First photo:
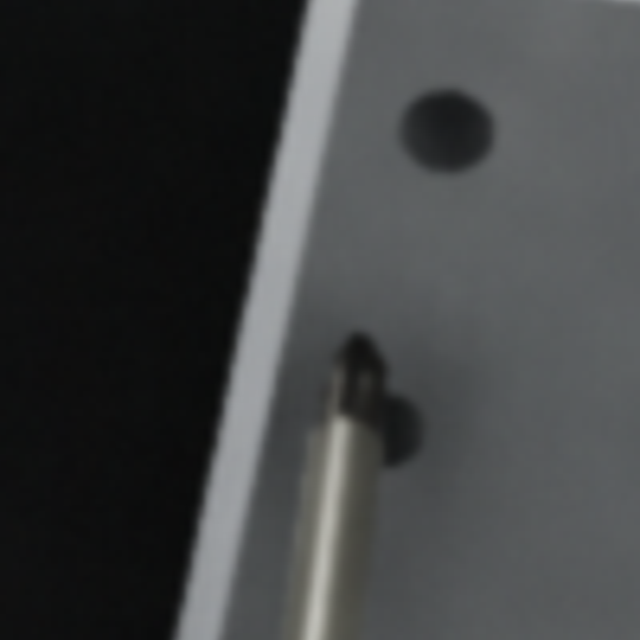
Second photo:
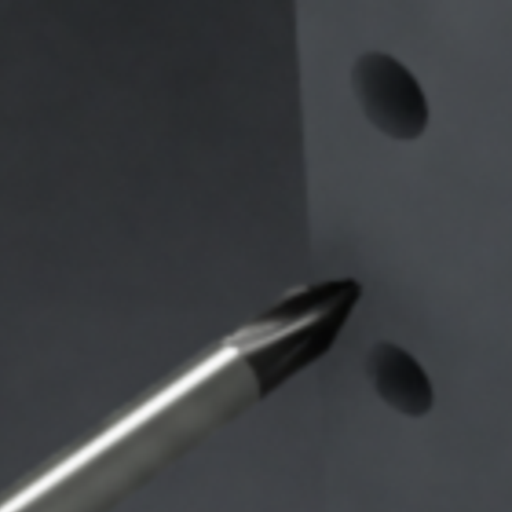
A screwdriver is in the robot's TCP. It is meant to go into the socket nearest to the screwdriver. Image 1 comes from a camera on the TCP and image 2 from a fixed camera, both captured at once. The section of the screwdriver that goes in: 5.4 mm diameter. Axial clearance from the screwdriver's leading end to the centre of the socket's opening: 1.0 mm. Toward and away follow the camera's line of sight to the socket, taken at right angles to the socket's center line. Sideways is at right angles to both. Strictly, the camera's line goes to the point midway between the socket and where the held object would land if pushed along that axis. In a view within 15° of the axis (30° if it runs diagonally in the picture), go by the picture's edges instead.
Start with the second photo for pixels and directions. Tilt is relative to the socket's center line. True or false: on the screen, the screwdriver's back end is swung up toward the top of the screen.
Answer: True

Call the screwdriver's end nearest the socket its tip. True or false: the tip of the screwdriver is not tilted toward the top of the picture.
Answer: True

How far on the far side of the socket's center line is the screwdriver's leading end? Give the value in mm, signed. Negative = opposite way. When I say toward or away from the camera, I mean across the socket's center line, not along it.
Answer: -5.0

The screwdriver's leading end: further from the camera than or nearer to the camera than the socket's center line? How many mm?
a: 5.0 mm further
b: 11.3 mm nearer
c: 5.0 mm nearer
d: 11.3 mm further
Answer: c

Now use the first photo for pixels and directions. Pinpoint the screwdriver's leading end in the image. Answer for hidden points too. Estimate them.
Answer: (360, 338)

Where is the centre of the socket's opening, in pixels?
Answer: (379, 430)

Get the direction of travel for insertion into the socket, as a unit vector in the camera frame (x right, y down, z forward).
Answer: [0.05, -0.39, 0.92]

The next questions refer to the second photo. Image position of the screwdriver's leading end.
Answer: (355, 286)

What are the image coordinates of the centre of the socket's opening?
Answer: (398, 378)

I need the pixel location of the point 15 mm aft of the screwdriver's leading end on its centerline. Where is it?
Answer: (213, 388)

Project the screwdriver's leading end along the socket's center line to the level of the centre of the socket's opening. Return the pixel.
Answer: (364, 279)

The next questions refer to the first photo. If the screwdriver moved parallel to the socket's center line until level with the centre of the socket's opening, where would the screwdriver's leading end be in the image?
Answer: (360, 330)
